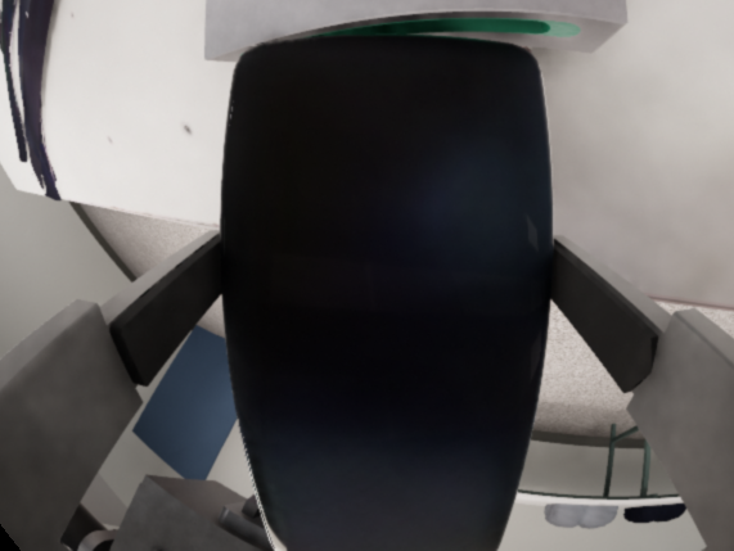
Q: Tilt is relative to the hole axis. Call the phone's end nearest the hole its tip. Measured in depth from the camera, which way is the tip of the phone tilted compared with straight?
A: Away from the camera
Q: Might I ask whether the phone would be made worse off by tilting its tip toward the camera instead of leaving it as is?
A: No
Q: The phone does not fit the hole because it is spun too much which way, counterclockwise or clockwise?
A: clockwise
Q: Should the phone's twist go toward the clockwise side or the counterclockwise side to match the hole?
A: counterclockwise
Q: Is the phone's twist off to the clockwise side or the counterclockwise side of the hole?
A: clockwise
